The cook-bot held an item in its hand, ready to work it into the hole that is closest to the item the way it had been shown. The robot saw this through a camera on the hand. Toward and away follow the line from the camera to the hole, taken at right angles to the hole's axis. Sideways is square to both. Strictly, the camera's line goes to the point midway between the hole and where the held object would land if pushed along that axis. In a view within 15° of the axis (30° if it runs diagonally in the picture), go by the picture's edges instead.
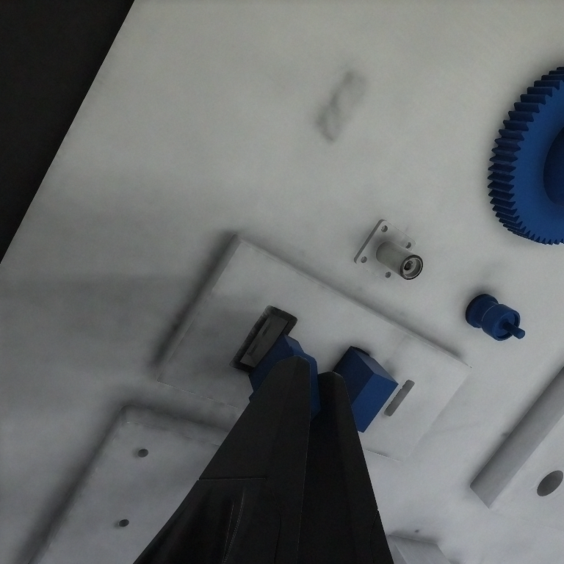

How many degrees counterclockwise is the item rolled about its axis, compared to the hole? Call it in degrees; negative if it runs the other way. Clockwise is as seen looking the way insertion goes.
-3
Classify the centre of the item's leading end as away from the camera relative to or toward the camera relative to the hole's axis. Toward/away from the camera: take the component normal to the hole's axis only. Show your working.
Leading end at [273, 358], hole at [264, 342]
Gap along the axis ≈ 4.1 mm
Pushed straight in, it lands at [269, 351]
Its miss has a component of 10.6 px away from the camera
Scale that way ≈ 2.52 px/mm
Offset = 10.6 / 2.52 = 4.2 mm
Answer: Away
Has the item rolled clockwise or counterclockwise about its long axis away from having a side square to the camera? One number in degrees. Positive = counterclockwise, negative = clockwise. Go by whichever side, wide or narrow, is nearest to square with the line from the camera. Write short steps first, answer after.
Across its leading end, its midline runs from [256, 379] to [290, 336]
Square to the camera, that would run from [246, 370] to [299, 346]
So it's rolled about 33° counterclockwise
Answer: 33
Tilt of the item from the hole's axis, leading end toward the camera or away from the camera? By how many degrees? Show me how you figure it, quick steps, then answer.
If it were straight, the item would be seen about 37° from end-on
It's seen about 40° from end-on
Its rear end leans 40 - 37 = 3° away from the camera, so its leading end points toward the camera
Answer: Toward, 3 degrees
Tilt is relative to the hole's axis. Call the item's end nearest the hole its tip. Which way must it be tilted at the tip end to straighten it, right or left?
left
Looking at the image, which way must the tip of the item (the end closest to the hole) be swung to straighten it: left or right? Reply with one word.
left
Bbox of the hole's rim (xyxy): [238, 312, 289, 370]
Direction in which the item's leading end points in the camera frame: [-0.27, -0.45, 0.85]
